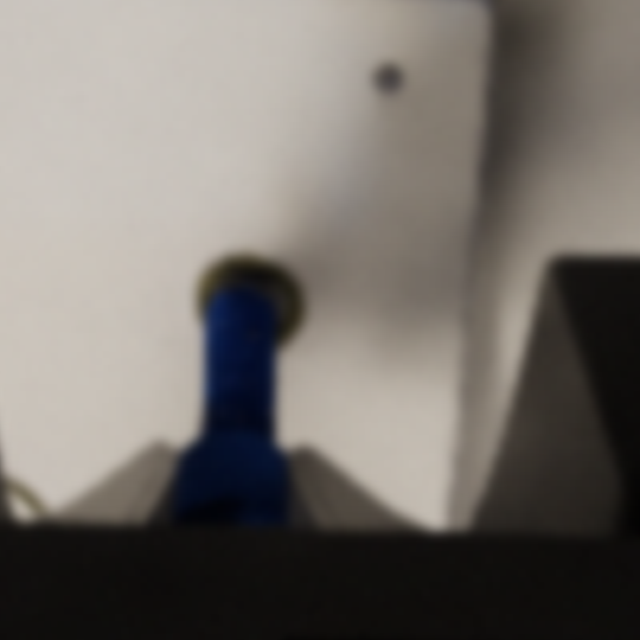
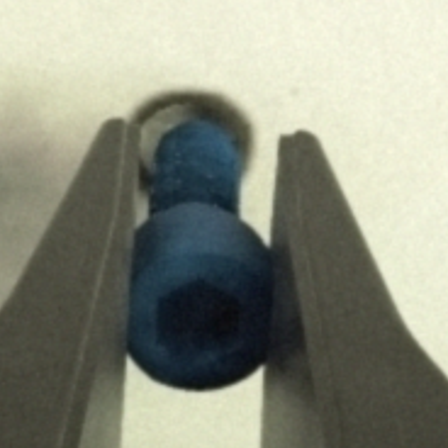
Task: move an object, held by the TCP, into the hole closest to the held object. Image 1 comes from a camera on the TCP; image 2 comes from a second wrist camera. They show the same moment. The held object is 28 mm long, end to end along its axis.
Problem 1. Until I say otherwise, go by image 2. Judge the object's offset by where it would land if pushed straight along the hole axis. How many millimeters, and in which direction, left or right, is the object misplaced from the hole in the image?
1 mm, right
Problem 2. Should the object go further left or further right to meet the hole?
left
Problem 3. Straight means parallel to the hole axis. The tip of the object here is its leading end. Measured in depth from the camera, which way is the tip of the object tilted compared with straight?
Away from the camera
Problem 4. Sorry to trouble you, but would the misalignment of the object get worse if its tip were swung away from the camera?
Yes
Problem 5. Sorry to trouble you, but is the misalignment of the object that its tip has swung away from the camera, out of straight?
Yes
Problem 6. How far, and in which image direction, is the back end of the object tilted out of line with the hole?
4° to the left
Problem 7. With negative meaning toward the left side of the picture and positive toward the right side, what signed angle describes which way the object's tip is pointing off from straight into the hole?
+4°
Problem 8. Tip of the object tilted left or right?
Right
